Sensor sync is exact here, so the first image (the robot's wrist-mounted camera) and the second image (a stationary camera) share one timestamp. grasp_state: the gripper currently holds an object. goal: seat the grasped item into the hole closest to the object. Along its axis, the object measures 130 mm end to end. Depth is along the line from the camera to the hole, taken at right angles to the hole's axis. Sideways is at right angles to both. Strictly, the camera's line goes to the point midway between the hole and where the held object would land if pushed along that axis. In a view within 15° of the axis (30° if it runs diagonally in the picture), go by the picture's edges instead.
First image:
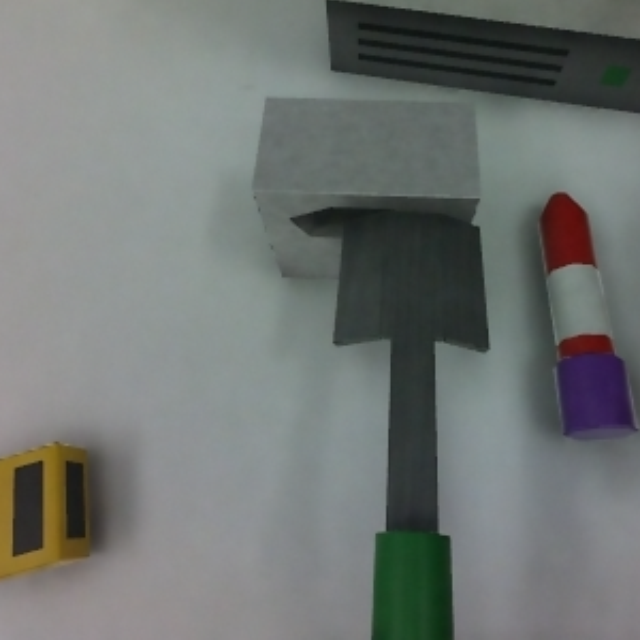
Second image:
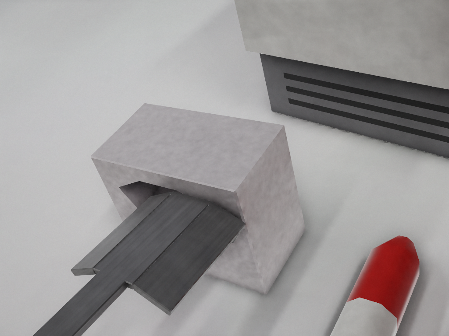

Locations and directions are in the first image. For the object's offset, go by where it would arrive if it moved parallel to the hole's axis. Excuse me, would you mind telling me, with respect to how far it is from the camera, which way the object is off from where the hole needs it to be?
Too near the camera

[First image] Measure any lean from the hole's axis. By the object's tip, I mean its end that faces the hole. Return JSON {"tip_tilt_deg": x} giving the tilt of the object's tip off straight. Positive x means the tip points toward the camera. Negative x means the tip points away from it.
{"tip_tilt_deg": -7}

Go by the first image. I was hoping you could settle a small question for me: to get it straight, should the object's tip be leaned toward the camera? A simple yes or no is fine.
Yes

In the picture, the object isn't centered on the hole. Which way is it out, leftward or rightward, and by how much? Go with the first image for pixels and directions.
Rightward, 14.3 mm
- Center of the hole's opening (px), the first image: (360, 224)
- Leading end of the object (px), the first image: (411, 227)
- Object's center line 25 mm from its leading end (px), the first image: (411, 303)
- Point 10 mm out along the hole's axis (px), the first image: (359, 254)
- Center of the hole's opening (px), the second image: (164, 202)
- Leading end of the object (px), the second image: (196, 212)
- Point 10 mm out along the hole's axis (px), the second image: (147, 223)
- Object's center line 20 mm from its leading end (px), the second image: (158, 252)
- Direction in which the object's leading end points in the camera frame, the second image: [0.54, -0.54, 0.65]
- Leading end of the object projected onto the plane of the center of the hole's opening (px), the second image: (198, 209)
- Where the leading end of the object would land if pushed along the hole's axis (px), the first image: (411, 223)

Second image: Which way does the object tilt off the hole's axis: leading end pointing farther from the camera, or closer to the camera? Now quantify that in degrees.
5° farther

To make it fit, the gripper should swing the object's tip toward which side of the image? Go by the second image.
Left

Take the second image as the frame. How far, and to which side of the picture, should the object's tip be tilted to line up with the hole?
5° to the left
